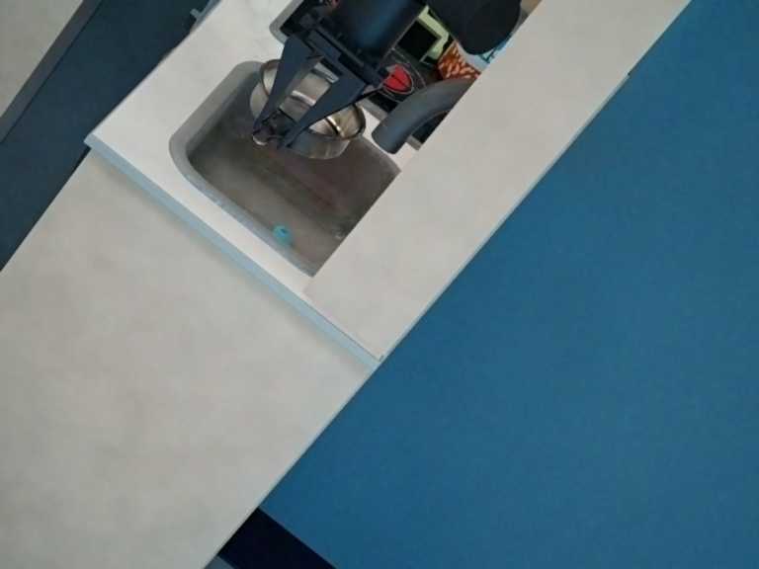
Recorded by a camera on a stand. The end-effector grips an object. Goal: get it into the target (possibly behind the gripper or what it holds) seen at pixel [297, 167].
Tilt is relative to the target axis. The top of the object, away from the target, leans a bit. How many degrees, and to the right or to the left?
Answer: 4° to the left
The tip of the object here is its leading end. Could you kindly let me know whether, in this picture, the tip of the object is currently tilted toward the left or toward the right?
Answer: The tip is tilted toward the right.
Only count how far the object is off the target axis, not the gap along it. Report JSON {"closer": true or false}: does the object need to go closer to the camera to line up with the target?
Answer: {"closer": true}
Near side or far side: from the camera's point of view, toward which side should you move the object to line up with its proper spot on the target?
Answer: Near side
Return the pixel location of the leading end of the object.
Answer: (294, 126)
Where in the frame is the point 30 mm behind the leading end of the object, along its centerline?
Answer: (312, 99)
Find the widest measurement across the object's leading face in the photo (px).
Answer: 100 px
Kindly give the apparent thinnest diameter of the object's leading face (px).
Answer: 47 px
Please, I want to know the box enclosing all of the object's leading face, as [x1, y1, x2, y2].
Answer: [250, 93, 338, 160]
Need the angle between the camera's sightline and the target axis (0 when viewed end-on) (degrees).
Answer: 62°
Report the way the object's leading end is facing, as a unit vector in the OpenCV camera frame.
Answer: [-0.50, 0.71, 0.50]
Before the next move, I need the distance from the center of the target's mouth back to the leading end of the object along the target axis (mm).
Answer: 16 mm
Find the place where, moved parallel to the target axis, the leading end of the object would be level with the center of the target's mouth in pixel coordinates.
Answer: (283, 140)
